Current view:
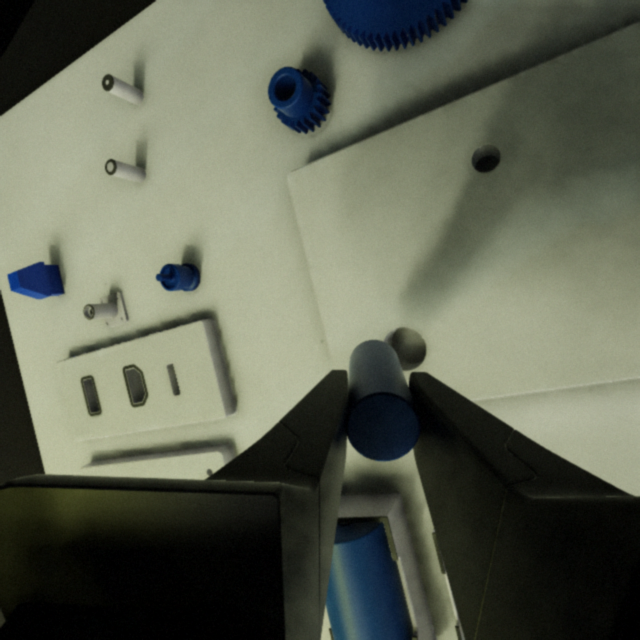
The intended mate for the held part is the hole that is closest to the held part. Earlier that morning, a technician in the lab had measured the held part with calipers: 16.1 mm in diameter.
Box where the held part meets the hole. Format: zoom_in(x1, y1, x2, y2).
zoom_in(180, 200, 470, 490)
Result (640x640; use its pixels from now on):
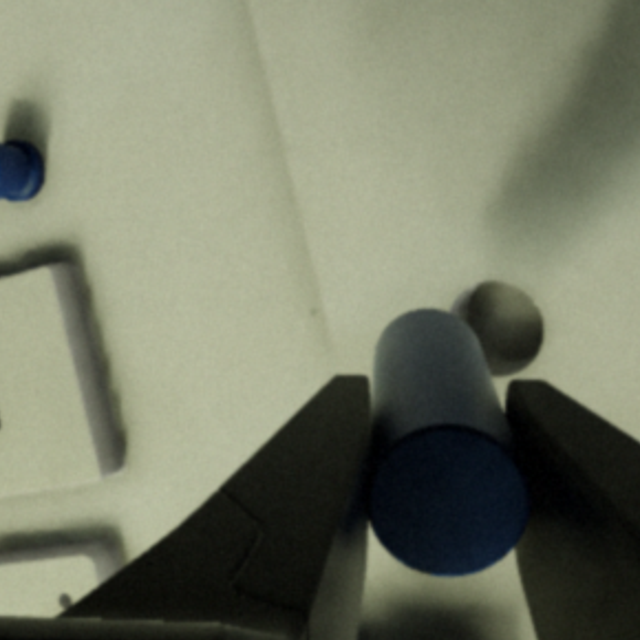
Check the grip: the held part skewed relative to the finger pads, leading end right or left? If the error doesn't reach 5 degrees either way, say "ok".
ok
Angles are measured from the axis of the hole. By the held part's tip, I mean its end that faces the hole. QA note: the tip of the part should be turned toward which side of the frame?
Right
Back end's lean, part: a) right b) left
a
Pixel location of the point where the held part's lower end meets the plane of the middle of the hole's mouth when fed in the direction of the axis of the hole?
(472, 331)
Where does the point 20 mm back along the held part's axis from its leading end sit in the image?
(433, 404)
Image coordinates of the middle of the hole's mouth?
(494, 328)
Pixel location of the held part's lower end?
(427, 359)
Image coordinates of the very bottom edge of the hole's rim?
(493, 376)
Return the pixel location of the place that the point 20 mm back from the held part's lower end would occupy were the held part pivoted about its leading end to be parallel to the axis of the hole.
(383, 388)
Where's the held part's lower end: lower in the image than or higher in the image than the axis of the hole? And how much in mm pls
0.7 mm lower
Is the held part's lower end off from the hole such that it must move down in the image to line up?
no
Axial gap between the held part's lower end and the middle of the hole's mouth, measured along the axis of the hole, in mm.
27.0 mm
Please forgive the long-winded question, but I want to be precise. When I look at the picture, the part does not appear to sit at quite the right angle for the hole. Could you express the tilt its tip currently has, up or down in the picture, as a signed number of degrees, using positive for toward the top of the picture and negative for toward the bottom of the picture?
+5°
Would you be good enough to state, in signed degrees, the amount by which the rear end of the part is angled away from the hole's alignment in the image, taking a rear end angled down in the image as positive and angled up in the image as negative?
+5°
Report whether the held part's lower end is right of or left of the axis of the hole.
left
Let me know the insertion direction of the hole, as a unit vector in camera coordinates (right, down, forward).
[0.40, -0.09, 0.91]
